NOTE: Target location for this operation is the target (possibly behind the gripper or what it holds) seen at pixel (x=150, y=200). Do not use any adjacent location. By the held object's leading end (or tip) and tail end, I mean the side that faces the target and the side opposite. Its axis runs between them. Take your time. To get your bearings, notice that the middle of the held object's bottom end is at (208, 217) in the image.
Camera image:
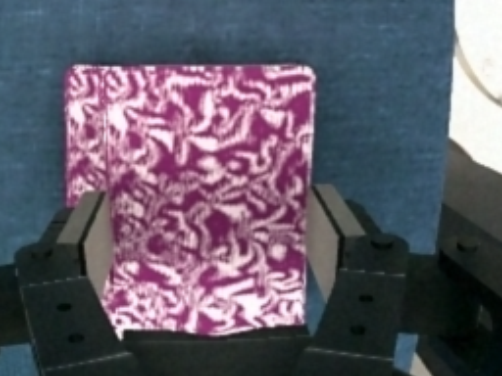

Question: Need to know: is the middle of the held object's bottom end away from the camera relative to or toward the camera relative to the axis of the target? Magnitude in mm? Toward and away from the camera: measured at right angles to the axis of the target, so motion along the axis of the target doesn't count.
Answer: Toward, 3.8 mm

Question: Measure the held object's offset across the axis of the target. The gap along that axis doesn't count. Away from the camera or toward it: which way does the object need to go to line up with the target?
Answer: away

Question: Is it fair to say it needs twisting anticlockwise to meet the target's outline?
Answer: No

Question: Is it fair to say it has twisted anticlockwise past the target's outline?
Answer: Yes

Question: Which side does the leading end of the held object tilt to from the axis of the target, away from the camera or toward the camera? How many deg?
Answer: Toward, 5 deg

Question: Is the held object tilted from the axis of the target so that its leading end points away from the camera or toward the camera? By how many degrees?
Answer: Toward, 5 deg

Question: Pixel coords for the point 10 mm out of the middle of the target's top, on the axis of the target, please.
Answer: (147, 210)

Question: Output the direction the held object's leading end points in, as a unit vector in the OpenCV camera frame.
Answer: [0.00, -0.14, 0.99]

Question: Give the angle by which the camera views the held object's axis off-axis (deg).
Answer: 24 deg

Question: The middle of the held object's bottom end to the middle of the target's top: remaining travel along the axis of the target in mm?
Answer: 23.6 mm

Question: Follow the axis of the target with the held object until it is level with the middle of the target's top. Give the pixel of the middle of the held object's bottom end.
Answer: (206, 194)
